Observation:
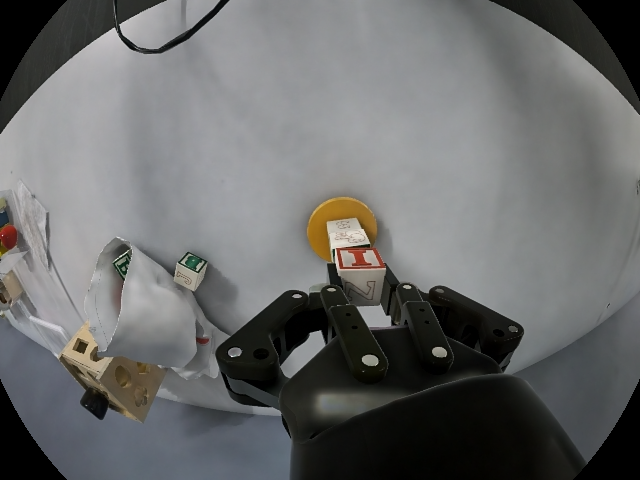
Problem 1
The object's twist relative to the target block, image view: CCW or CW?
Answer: CW

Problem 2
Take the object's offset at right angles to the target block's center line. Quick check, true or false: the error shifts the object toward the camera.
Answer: True
